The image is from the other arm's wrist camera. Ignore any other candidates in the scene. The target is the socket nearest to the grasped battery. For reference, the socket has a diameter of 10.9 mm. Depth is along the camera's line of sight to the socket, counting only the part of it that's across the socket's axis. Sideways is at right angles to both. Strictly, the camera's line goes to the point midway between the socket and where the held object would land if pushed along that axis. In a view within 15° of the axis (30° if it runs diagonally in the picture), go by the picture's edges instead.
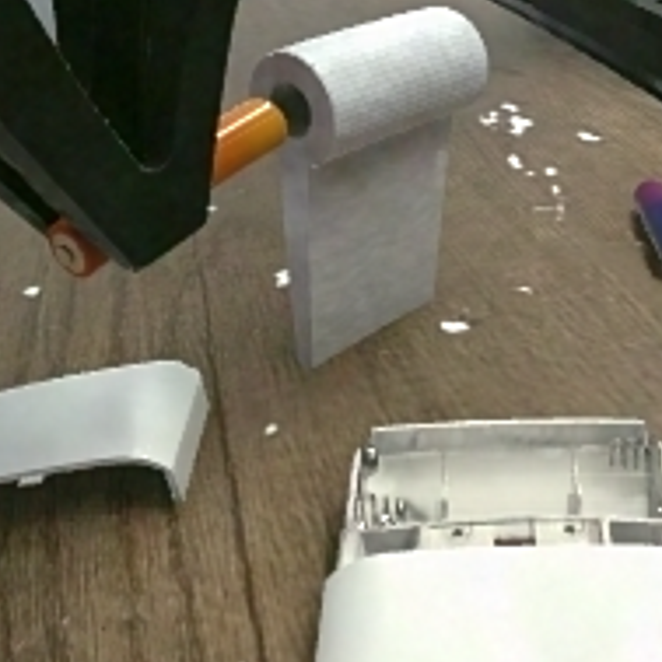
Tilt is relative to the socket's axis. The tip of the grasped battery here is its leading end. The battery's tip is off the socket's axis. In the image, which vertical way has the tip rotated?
Up
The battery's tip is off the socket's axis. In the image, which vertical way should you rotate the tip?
Down
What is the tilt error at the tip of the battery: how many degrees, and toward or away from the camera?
5° away from the camera
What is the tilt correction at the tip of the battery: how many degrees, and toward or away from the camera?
5° toward the camera
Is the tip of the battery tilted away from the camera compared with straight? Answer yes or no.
yes
